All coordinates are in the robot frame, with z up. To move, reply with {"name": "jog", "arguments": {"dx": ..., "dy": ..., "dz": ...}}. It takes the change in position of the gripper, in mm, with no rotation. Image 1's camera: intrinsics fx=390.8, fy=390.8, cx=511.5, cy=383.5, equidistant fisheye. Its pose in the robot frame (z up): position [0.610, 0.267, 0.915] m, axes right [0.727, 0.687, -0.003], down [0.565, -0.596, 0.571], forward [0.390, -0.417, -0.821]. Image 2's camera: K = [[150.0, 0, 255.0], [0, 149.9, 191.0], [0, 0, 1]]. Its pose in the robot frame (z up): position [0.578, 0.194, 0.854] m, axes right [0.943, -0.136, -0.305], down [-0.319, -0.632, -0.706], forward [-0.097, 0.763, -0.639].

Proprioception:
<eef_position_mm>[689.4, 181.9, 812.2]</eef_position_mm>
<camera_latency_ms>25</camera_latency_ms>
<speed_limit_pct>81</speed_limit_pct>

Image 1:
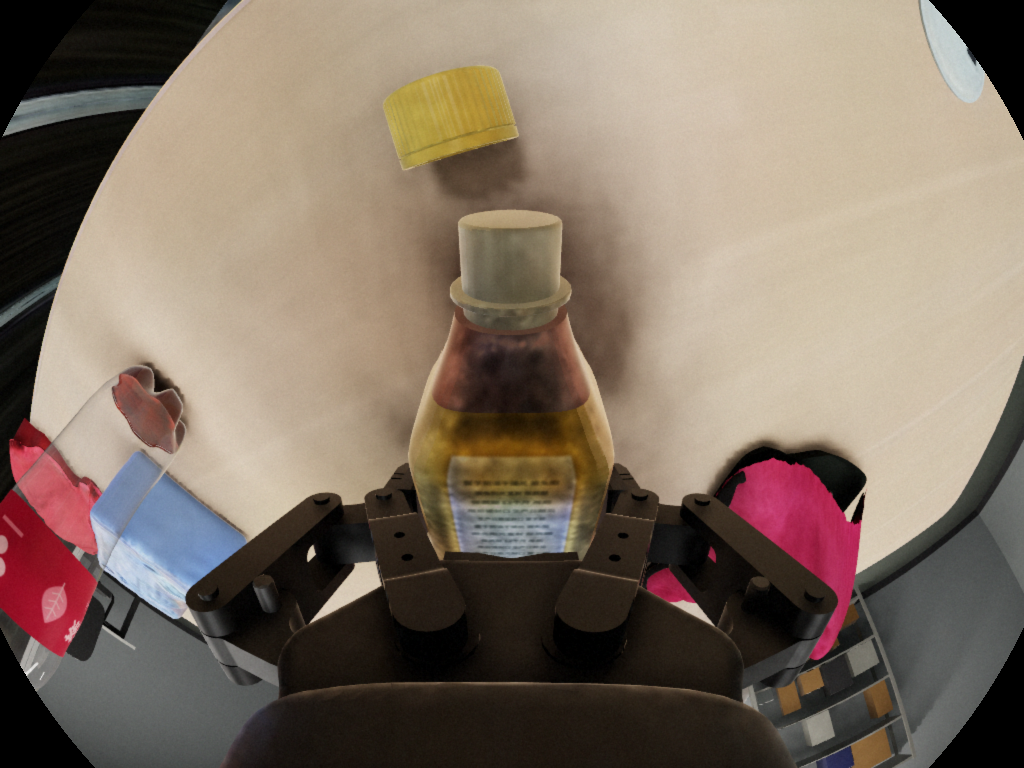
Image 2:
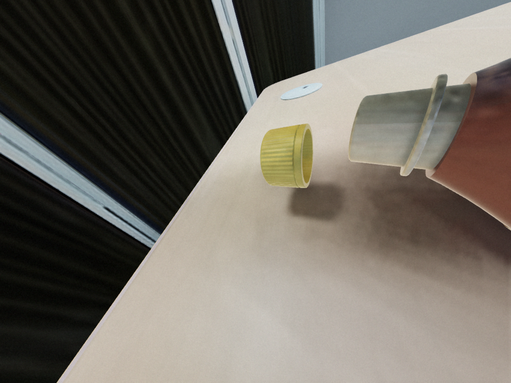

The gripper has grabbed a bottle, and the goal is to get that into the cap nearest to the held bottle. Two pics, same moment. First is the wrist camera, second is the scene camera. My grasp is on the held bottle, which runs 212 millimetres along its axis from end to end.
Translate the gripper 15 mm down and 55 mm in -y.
{"name": "jog", "arguments": {"dx": 0.0, "dy": -55.0, "dz": -15.0}}
